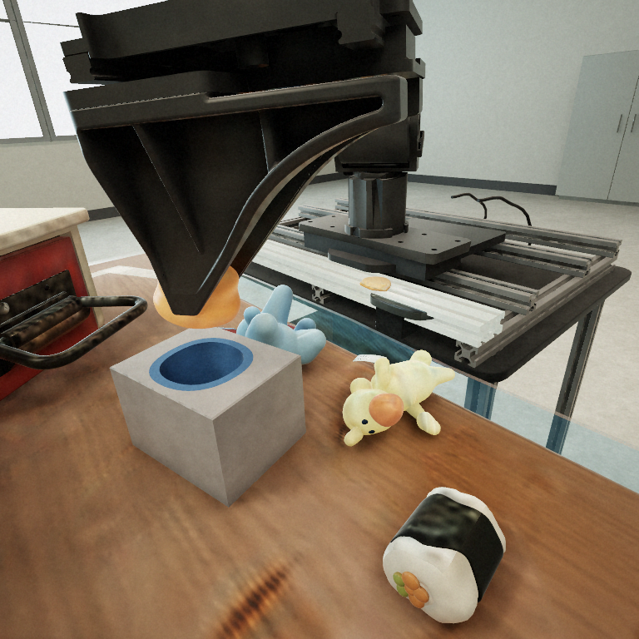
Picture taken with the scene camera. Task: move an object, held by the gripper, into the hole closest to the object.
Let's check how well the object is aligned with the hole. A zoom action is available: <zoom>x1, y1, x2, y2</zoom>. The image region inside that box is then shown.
<zoom>110, 270, 270, 430</zoom>
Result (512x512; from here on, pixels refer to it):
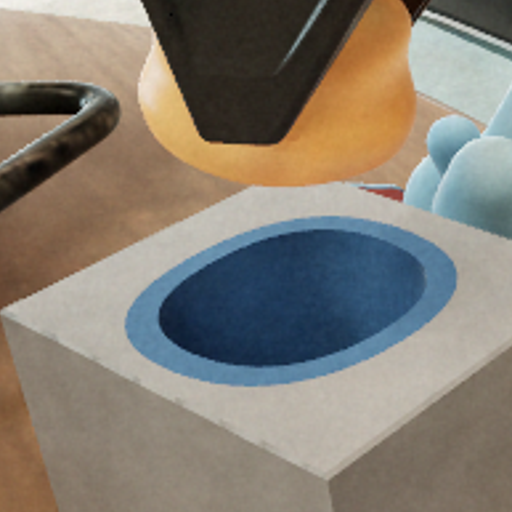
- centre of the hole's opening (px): (295, 292)
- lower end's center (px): (281, 124)
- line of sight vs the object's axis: 60°
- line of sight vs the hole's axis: 60°
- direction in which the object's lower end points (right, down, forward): [-0.18, 0.85, 0.50]
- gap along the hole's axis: 27.0 mm
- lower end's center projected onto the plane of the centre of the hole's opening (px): (309, 280)
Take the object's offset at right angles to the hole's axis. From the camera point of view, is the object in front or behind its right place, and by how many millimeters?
Behind, 2.9 mm
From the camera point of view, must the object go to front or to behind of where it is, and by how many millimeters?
To front, 2.9 mm
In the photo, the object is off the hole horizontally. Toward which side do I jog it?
The left side
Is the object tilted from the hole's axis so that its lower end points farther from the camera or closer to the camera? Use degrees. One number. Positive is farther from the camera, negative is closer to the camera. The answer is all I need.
8
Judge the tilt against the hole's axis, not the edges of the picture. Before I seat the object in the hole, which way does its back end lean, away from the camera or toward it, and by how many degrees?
Toward the camera, by 8 degrees.
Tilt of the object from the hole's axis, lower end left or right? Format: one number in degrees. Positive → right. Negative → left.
-10
